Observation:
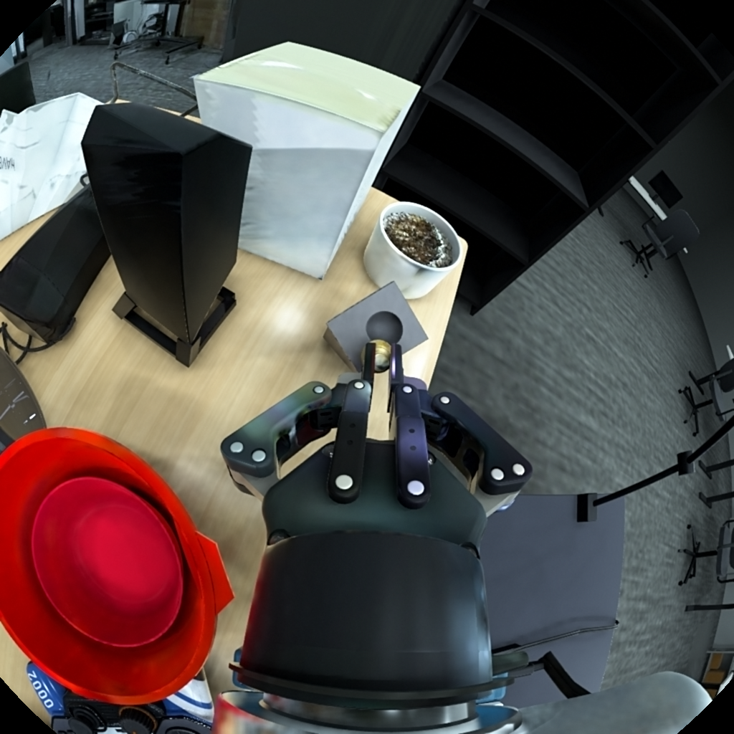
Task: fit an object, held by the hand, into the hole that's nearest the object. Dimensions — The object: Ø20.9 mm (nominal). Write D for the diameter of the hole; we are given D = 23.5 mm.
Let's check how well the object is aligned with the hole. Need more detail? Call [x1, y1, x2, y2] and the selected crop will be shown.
[310, 280, 450, 420]
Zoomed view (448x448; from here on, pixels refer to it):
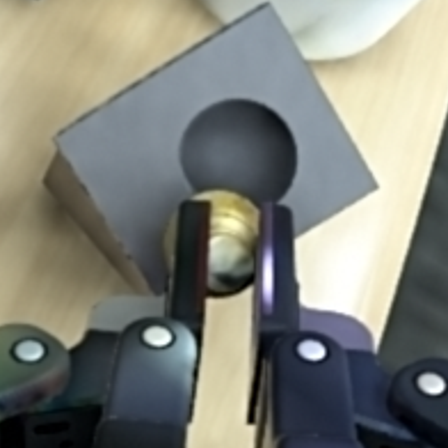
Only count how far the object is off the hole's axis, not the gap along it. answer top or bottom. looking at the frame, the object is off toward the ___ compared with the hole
bottom
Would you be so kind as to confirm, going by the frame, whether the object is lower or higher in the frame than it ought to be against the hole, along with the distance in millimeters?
Lower, 16.6 mm
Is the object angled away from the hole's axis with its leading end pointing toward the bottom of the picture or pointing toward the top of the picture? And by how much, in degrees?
Down, 5.5 degrees
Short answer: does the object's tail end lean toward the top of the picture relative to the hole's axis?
Yes
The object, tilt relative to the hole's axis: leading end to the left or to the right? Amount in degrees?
Left, 1.4 degrees
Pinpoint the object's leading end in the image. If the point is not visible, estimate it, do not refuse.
[216, 244]
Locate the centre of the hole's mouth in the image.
[237, 158]
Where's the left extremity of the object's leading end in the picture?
[163, 244]
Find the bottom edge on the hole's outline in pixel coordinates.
[237, 218]
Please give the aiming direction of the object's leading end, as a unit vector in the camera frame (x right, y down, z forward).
[-0.01, -0.14, 0.99]
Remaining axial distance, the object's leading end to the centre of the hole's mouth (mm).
Can't tell exactly from nearly end-on: roughly 0 to 16 mm. A side view would help.
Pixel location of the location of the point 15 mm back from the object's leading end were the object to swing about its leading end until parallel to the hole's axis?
[218, 261]
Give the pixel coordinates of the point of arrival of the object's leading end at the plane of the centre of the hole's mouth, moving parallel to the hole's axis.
[216, 242]
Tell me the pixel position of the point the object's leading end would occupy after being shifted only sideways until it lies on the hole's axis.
[238, 160]
